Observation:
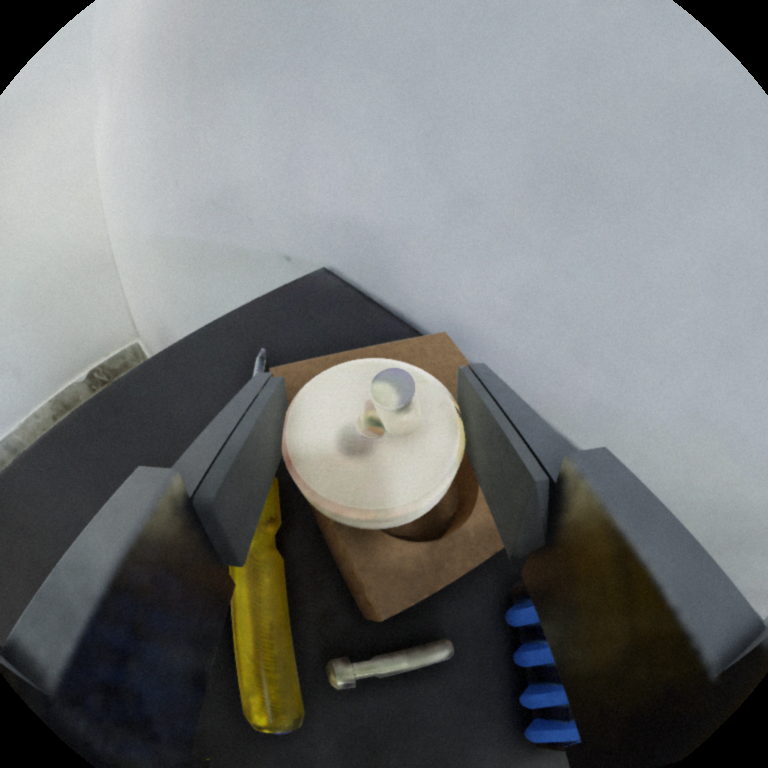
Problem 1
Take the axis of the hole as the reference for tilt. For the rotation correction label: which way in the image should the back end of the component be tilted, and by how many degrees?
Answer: Right, 14°
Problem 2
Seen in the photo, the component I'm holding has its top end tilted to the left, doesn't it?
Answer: Yes
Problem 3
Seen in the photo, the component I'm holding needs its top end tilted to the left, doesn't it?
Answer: No
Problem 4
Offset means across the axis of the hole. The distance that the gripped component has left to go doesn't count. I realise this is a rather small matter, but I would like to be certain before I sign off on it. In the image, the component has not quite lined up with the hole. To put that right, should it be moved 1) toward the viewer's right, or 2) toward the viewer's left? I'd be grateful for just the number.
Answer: 1
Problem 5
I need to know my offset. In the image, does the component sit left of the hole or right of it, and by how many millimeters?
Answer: Left of it, 16.6 mm
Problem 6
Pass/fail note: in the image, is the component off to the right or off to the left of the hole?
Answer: Off to the left
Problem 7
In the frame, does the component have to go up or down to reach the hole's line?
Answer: It has to go up in the frame.
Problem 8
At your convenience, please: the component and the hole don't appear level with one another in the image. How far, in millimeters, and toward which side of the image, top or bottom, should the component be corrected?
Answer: Toward the top, 2.0 mm
